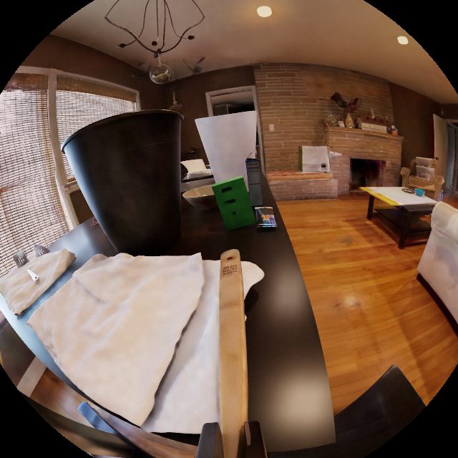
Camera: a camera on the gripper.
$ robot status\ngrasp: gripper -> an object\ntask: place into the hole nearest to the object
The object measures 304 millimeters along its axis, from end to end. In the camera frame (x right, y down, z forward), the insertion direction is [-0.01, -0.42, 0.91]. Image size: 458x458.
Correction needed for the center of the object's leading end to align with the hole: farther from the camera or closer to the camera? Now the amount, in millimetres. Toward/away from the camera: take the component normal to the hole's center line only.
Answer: Hard to tell from this view: probably between 5.0 mm closer and 6.0 mm farther. A closer look or another angle would help.
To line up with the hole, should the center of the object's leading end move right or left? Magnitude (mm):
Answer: right, 2.9 mm
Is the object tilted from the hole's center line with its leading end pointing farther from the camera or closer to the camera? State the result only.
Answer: farther
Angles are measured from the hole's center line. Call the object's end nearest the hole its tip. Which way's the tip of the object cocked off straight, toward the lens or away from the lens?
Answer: Away
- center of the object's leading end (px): (230, 252)
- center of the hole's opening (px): (230, 201)
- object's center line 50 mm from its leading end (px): (230, 276)
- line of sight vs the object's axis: 28°
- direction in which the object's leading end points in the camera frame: [-0.01, -0.36, 0.93]
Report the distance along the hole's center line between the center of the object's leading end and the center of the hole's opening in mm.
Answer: Hard to tell from this far: about 167 to 209 mm. A closer look would help.
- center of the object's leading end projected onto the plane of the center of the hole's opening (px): (228, 203)
